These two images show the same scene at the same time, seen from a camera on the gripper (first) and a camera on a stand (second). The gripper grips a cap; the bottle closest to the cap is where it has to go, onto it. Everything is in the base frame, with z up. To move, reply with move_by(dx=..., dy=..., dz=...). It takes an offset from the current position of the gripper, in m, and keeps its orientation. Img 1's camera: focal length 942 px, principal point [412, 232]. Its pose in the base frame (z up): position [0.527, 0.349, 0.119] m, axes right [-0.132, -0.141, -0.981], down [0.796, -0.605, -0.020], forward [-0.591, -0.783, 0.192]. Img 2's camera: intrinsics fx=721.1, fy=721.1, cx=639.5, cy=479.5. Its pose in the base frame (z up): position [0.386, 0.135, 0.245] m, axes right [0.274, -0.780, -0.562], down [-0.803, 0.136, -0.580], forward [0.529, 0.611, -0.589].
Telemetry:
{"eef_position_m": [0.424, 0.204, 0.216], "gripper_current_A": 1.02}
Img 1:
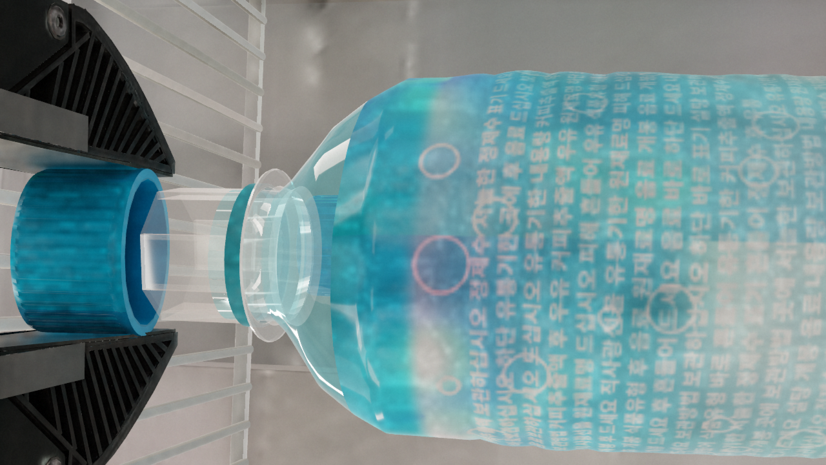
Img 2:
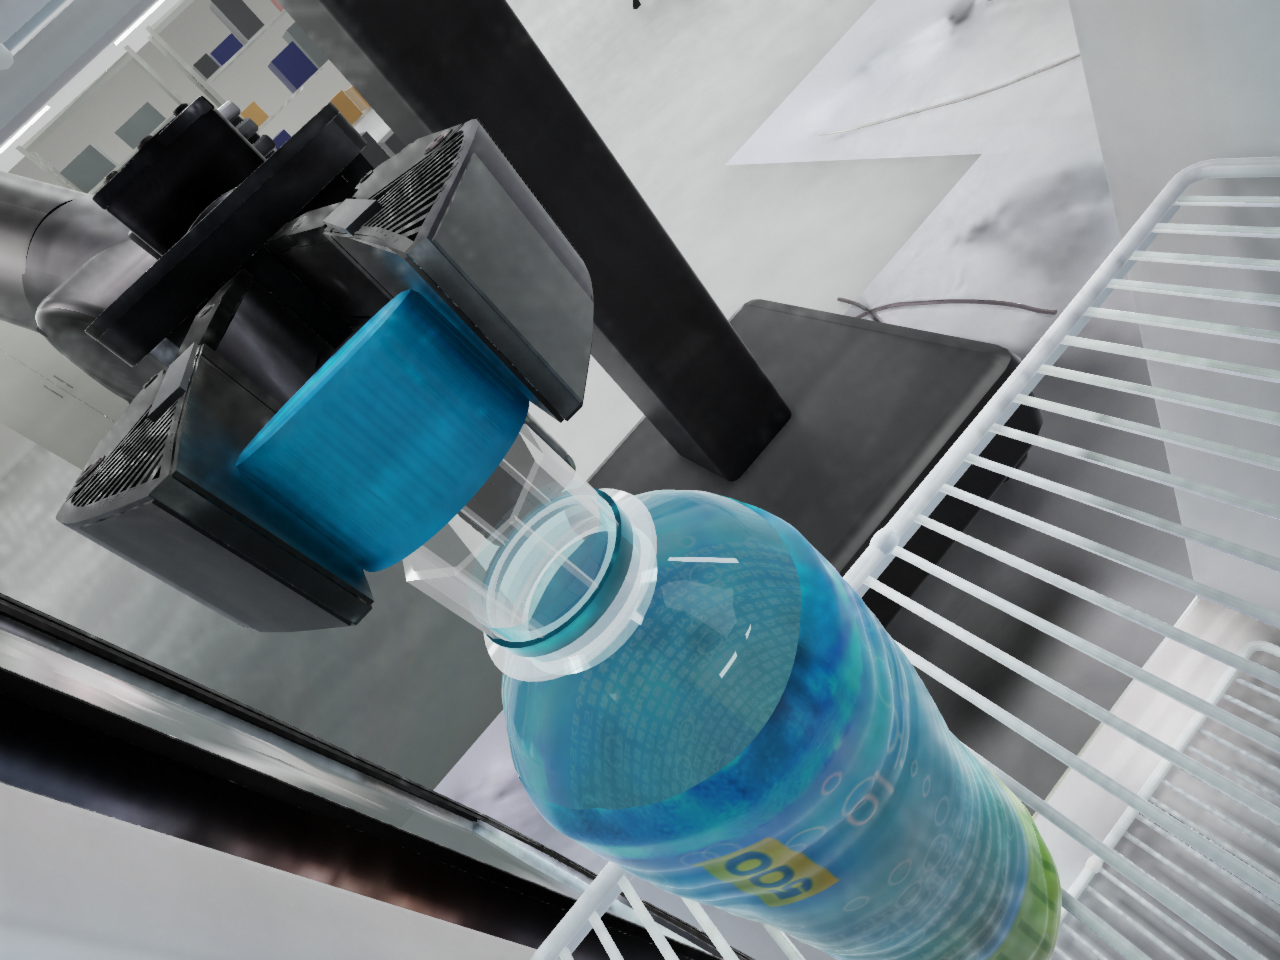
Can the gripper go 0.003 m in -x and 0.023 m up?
move_by(dx=-0.003, dy=0.000, dz=0.023)
